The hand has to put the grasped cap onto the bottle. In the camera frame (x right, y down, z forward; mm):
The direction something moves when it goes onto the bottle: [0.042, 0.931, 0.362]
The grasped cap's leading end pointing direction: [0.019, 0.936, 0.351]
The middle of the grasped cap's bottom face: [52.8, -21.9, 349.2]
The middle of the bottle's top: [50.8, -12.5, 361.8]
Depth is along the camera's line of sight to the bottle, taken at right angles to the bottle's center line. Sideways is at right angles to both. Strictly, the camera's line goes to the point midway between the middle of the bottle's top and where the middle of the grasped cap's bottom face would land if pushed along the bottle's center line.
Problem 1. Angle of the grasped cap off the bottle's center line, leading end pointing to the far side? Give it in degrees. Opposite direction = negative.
-0.9
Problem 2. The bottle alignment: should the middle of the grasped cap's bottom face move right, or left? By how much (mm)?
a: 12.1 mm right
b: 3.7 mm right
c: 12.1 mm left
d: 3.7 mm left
d
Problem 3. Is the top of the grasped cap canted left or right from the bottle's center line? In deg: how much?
1.2° right
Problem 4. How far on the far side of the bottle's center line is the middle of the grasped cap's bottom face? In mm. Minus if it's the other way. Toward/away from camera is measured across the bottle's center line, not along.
-7.9
